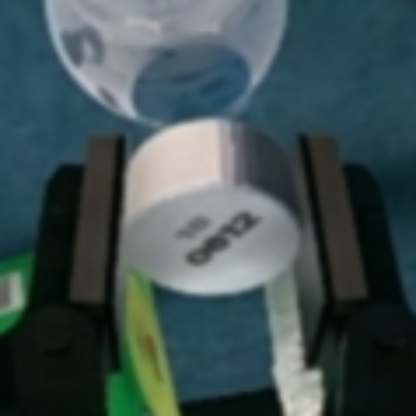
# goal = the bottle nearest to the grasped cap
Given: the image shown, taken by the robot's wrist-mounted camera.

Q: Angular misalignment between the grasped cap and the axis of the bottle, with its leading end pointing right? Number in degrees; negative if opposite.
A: +10
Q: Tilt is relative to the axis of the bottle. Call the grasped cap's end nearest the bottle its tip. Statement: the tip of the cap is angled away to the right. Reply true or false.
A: true
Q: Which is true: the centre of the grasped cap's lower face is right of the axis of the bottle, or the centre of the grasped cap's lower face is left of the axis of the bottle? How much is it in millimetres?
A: Left, 1.0 mm
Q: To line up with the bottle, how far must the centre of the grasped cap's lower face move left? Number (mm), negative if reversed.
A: -1.0
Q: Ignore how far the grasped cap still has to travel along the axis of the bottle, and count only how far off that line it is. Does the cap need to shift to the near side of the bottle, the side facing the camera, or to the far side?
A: far
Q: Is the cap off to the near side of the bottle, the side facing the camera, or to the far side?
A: near
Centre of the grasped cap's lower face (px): x=211, y=177
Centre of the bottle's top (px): x=205, y=134
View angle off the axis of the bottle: 46 deg
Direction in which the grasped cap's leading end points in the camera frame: [-0.01, -0.62, 0.79]
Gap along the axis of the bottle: 14.2 mm
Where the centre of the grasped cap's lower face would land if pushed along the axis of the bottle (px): x=196, y=123
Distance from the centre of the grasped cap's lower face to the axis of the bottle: 3.7 mm
